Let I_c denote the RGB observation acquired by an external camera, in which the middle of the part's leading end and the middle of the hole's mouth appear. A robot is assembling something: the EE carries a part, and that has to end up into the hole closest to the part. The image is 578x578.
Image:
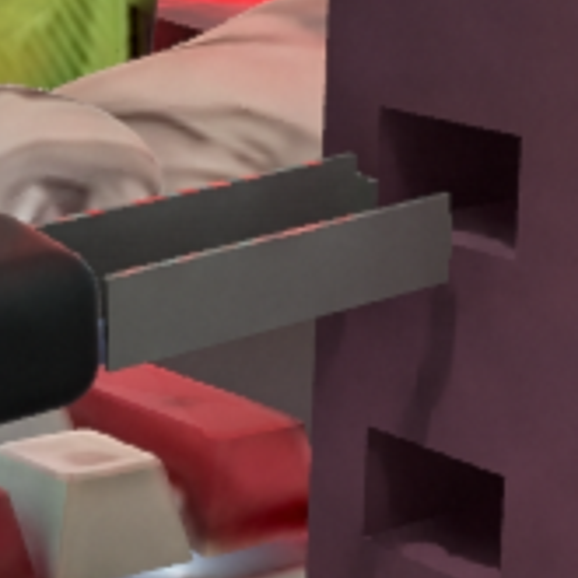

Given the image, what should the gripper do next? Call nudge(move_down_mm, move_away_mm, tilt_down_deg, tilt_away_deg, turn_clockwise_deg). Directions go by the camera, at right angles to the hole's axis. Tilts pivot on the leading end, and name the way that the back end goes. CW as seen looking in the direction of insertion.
nudge(-1.7, -2.2, -4, -9, -5)

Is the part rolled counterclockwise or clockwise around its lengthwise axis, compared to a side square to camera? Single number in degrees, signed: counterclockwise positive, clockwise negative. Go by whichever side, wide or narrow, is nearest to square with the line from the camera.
-25

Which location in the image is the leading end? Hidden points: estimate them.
(404, 213)

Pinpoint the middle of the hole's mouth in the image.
(445, 180)

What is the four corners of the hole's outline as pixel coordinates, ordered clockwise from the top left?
(380, 105), (521, 135), (515, 260), (375, 223)

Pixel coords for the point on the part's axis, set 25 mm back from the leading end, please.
(84, 292)

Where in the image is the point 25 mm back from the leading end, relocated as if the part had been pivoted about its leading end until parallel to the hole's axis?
(114, 261)

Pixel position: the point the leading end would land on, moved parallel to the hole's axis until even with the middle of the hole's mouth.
(427, 210)
